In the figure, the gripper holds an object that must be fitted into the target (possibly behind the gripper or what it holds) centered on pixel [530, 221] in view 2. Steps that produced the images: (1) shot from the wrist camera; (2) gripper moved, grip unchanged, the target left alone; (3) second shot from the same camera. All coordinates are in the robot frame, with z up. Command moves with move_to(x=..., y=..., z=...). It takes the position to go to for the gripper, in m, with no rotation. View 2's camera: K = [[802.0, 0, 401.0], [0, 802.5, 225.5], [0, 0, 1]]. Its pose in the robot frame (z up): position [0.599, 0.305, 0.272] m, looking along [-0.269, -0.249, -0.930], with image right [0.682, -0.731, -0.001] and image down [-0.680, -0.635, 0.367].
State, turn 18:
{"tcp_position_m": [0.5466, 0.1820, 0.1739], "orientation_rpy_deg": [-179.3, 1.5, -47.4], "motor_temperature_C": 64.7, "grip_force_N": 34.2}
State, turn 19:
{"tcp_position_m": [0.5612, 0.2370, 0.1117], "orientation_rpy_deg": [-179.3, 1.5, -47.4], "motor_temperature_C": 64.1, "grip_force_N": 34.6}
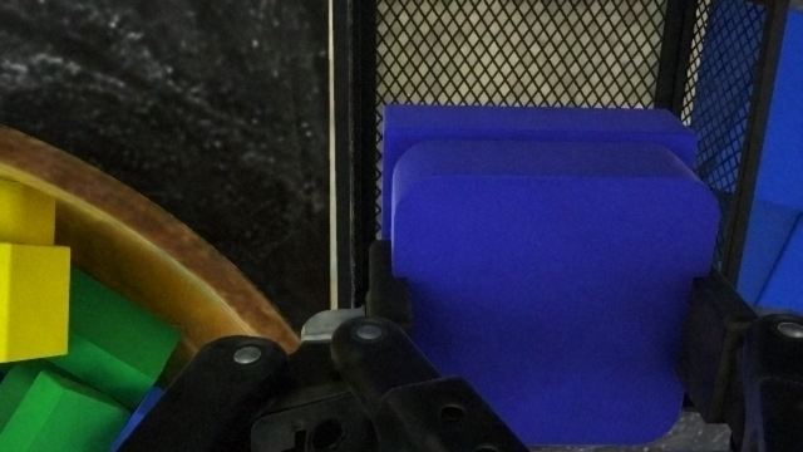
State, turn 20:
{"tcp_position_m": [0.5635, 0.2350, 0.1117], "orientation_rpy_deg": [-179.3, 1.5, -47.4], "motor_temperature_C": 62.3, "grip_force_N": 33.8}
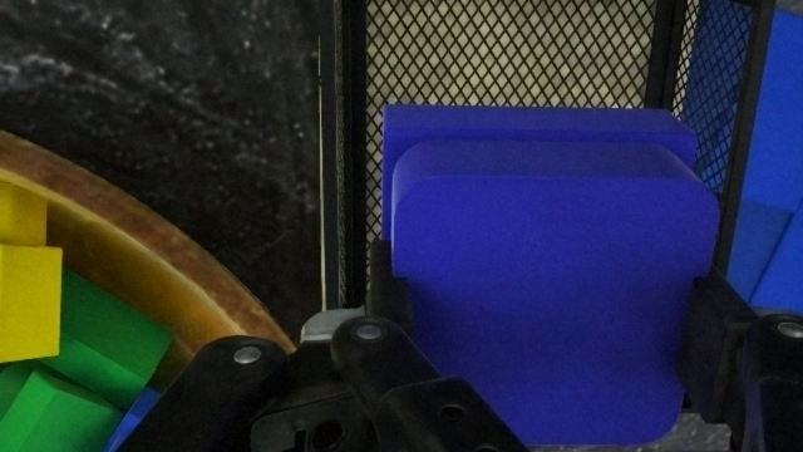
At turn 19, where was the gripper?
[0.5612, 0.2370, 0.1117]
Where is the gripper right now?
[0.5635, 0.2350, 0.1117]
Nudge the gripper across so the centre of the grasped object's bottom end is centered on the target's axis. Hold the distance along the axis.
move_to(x=0.5676, y=0.2333, z=0.1117)
